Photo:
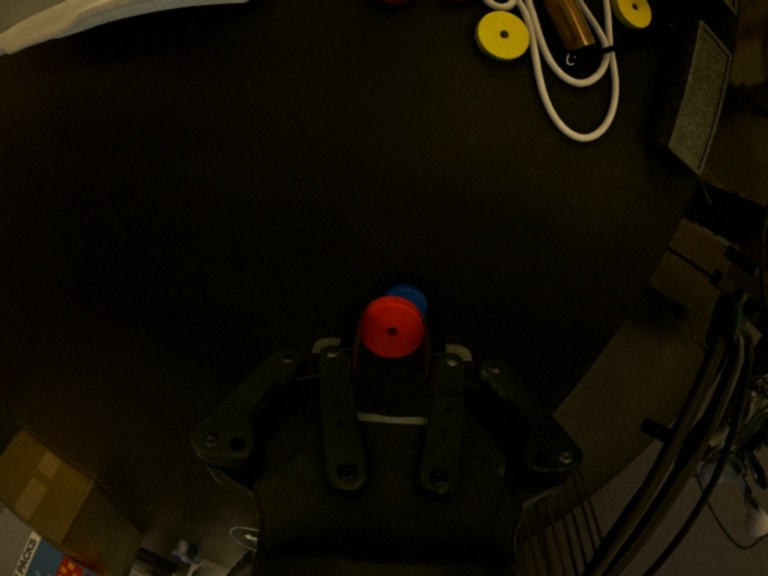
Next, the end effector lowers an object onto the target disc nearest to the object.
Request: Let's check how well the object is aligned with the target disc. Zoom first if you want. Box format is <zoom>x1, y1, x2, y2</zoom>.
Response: <zoom>290, 160, 490, 360</zoom>
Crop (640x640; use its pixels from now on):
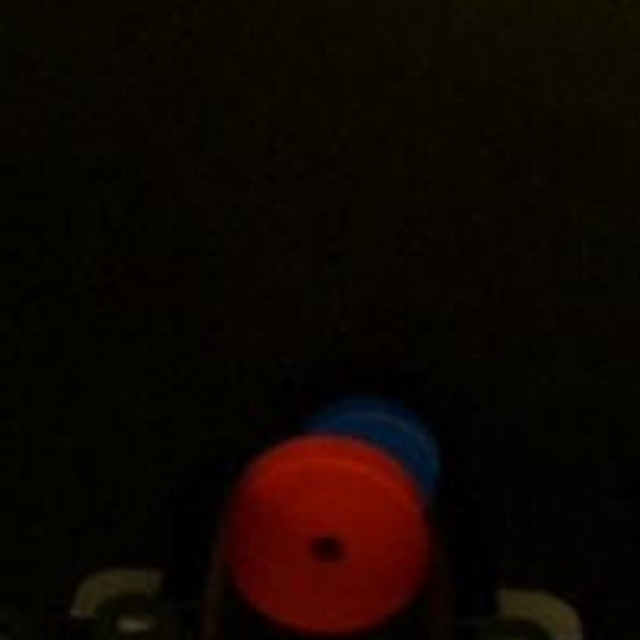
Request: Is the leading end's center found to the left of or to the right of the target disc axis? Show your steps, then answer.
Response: Leading end at (327, 521), target disc at (365, 478)
Gap along the axis ≈ 59.4 mm
Pushed straight on, it lands at (329, 373)
Its miss has a component of 34.2 px left
Scale that way ≈ 4.35 px/mm
Offset = 34.2 / 4.35 = 7.9 mm
Final answer: Left
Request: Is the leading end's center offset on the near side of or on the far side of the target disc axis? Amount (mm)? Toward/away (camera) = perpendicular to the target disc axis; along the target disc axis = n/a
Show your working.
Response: Leading end at (327, 521), target disc at (365, 478)
Gap along the axis ≈ 59.4 mm
Pushed straight on, it lands at (329, 373)
Its miss has a component of 105.4 px to the near side
Scale that way ≈ 3.82 px/mm
Offset = 105.4 / 3.82 = 27.6 mm
Final answer: 27.6 mm to the near side
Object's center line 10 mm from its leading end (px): (326, 553)
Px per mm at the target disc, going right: 4.2
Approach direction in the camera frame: [0.03, -0.47, 0.88]
